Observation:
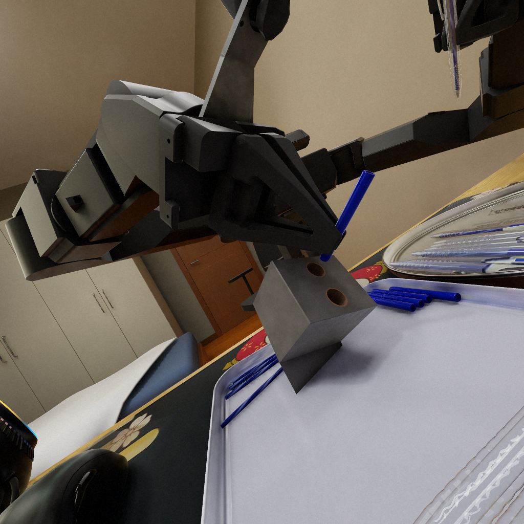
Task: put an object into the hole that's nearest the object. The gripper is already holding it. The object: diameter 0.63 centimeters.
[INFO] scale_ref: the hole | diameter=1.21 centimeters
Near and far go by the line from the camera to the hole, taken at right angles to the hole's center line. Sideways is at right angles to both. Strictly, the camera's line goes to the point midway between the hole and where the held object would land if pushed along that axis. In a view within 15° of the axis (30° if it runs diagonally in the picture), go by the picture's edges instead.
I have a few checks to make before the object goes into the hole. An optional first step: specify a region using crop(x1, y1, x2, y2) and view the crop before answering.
crop(280, 210, 380, 310)
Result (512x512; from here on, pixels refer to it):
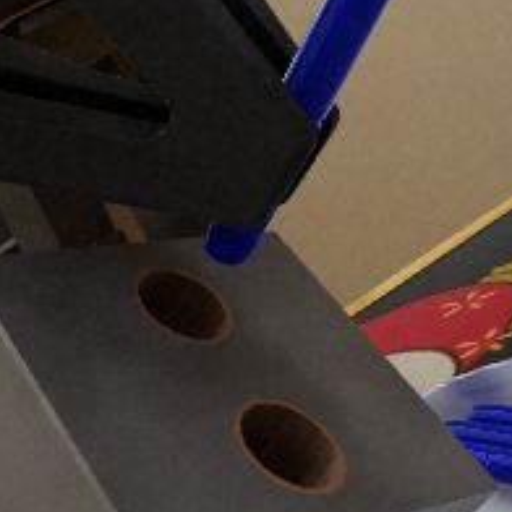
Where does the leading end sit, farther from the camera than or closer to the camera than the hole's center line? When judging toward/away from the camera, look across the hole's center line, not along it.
Farther
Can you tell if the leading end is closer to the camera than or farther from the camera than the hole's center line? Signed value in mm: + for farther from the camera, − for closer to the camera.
+4.4
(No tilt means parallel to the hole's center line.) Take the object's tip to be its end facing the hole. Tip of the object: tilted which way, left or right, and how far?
4° to the right
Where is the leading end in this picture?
[222, 254]
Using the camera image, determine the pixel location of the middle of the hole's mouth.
[182, 304]
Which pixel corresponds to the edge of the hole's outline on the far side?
[197, 281]
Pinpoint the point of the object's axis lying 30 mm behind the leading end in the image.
[331, 46]
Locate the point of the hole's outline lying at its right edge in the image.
[225, 329]
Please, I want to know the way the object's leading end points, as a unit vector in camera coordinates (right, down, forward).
[-0.23, 0.76, 0.61]
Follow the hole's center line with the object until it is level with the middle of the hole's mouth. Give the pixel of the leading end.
[199, 291]
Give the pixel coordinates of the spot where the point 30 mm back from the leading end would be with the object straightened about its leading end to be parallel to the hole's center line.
[347, 55]
